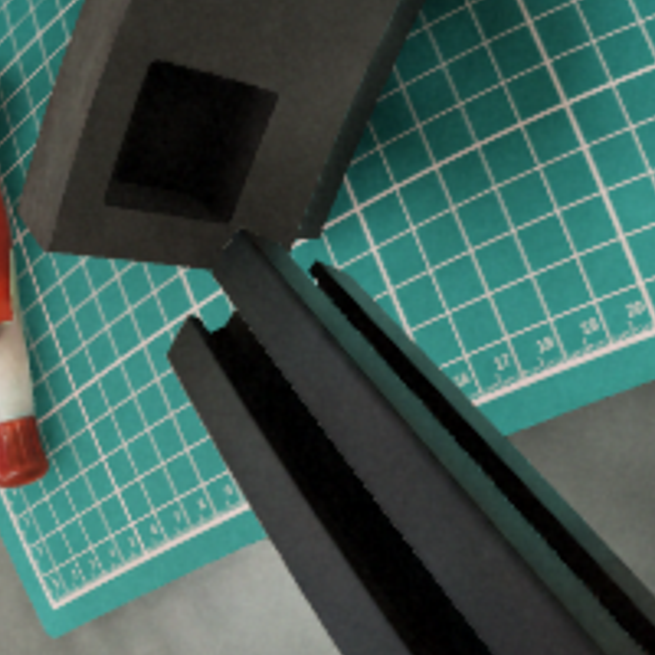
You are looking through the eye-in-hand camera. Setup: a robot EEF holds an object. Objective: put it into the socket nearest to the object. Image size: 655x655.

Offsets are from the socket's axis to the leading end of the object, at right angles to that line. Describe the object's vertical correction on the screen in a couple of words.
Move it up
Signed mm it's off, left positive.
5.6 mm
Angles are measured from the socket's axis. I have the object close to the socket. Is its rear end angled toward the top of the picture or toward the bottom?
Bottom
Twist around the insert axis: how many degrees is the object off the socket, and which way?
10°, clockwise
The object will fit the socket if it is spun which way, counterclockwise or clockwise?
counterclockwise
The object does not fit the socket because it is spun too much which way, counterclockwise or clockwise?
clockwise
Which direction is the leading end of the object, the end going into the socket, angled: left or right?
right
